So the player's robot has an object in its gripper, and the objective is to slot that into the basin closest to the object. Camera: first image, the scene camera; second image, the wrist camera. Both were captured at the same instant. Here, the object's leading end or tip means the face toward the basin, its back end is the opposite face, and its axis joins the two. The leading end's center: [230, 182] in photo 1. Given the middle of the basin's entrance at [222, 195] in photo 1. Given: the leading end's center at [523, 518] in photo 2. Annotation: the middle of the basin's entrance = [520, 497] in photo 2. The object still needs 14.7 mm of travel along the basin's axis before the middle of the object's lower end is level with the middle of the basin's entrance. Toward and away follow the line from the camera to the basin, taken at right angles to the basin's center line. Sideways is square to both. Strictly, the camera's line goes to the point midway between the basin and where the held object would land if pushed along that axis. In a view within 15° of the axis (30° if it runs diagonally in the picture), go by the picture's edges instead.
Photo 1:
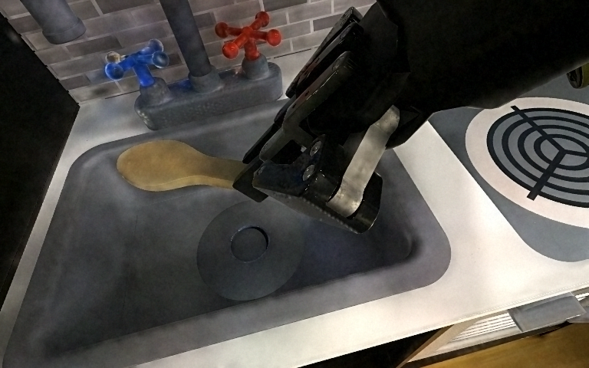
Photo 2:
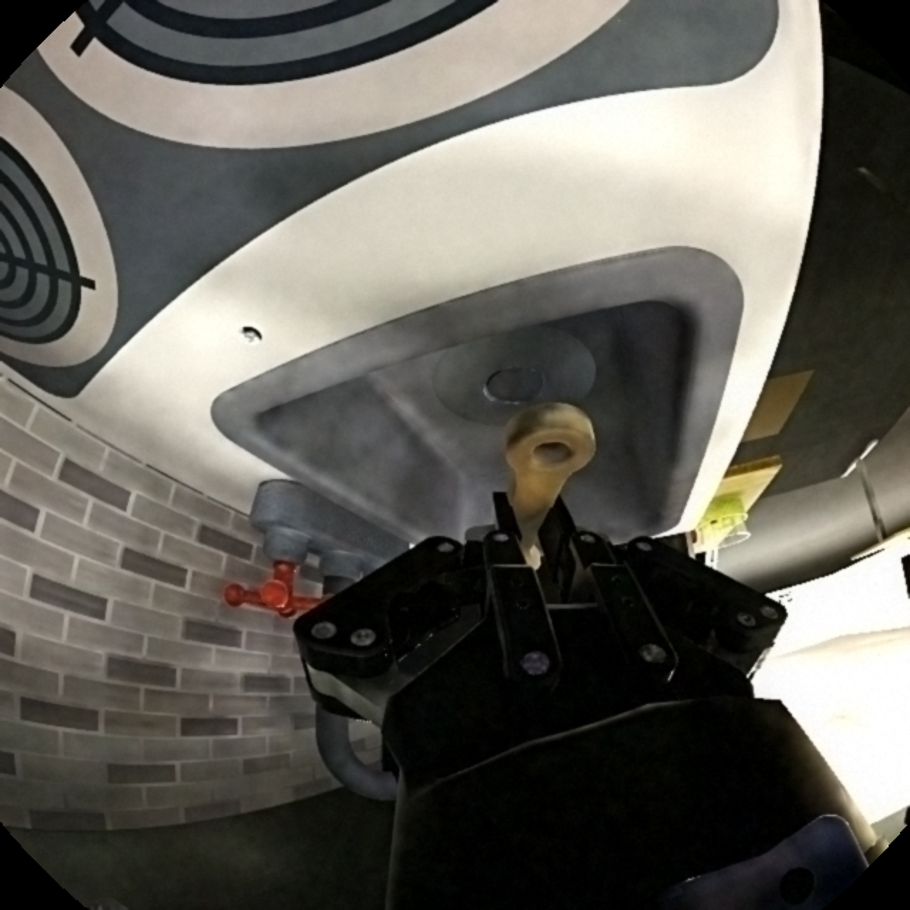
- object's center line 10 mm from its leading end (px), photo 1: [227, 172]
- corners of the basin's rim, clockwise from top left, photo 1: [88, 157], [341, 94], [430, 255], [24, 365]
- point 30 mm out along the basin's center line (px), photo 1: [207, 168]
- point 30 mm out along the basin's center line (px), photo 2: [524, 555]
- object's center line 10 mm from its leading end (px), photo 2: [524, 538]
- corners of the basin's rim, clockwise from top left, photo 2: [234, 422], [701, 289], [659, 530], [460, 559]
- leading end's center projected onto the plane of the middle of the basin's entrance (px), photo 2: [520, 490]
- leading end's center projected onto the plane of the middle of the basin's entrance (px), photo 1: [236, 195]

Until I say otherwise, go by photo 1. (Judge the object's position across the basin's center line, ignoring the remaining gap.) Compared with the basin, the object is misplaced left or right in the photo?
Right

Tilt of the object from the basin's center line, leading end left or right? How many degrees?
left, 7°

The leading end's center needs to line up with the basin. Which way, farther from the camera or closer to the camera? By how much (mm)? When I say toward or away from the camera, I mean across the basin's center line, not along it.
farther, 5 mm

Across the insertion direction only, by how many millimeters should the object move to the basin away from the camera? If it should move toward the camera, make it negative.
+5 mm

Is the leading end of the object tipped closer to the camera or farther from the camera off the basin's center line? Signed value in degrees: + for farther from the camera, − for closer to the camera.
4

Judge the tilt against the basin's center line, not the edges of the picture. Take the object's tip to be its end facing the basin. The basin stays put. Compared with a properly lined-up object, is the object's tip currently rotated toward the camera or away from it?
The tip is rotated 4° away from the camera.
